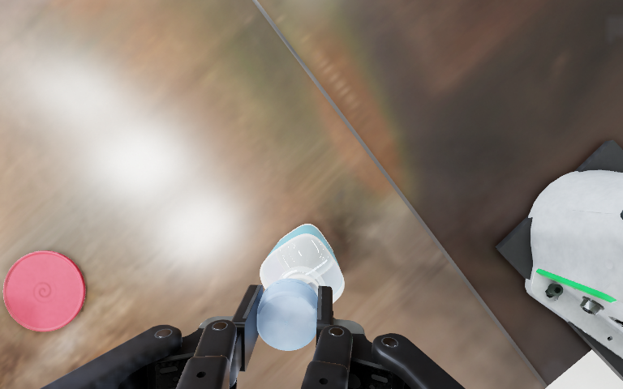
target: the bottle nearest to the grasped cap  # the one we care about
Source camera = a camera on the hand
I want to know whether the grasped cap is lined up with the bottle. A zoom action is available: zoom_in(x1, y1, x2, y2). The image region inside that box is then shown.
zoom_in(210, 220, 340, 350)
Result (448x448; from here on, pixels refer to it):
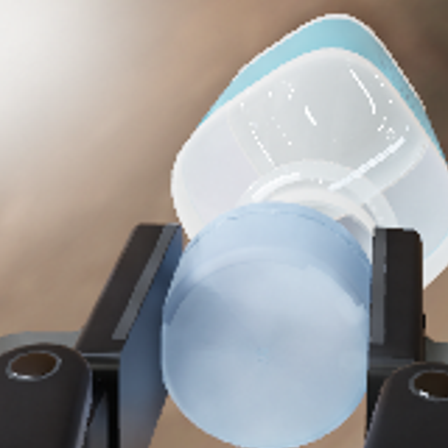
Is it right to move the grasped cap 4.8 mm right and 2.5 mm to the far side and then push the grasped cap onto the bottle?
No. Tilt the grasped cap's back end 9° to the near side, pivoting on its leading end. Then make that move, and guide it straight on.
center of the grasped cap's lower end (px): x=275, y=296
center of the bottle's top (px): x=309, y=279
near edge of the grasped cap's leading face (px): x=290, y=200
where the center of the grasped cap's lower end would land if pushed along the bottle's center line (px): x=282, y=260
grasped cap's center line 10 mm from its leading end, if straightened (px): x=270, y=321
